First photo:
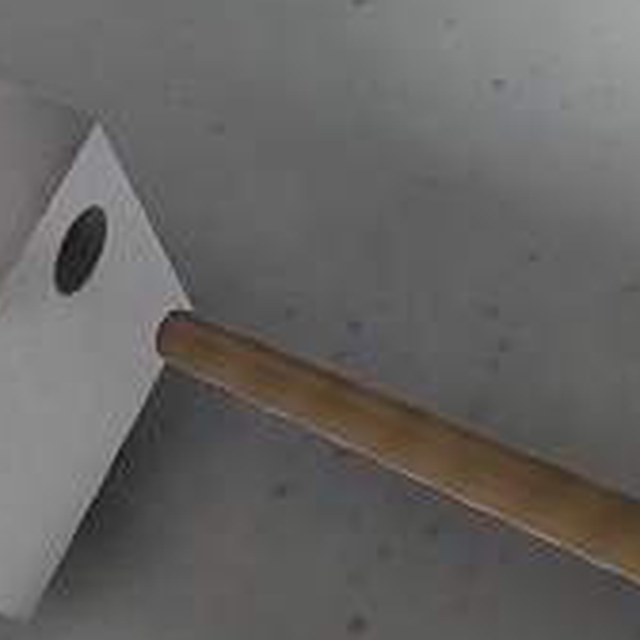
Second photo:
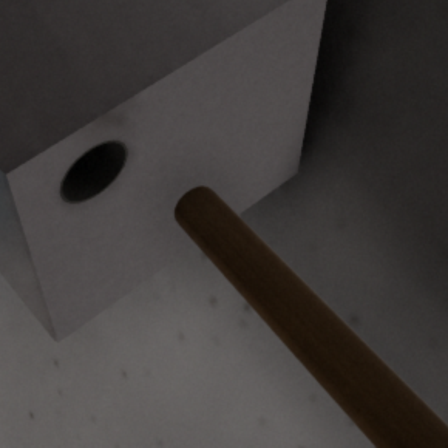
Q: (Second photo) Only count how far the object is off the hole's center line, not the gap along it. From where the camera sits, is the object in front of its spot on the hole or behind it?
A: behind
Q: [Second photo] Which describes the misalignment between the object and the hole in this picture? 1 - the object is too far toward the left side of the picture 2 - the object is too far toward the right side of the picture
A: 2
